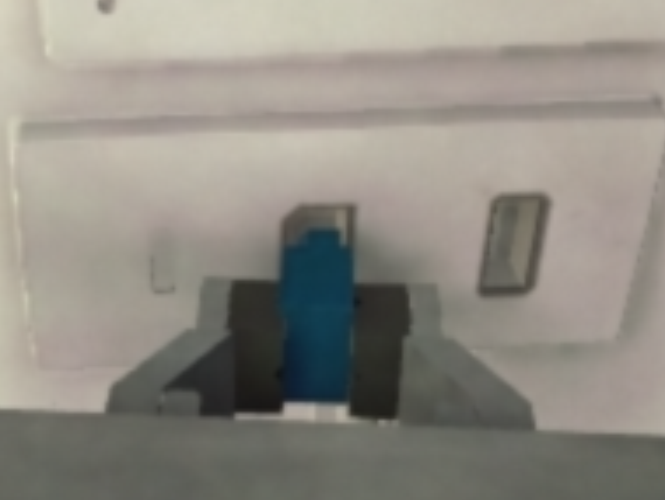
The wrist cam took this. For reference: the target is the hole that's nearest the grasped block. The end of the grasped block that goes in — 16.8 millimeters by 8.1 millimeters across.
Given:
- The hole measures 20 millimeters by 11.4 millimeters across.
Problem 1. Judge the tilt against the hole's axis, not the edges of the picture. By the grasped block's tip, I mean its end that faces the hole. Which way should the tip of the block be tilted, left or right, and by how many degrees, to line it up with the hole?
Left, 9.6 degrees
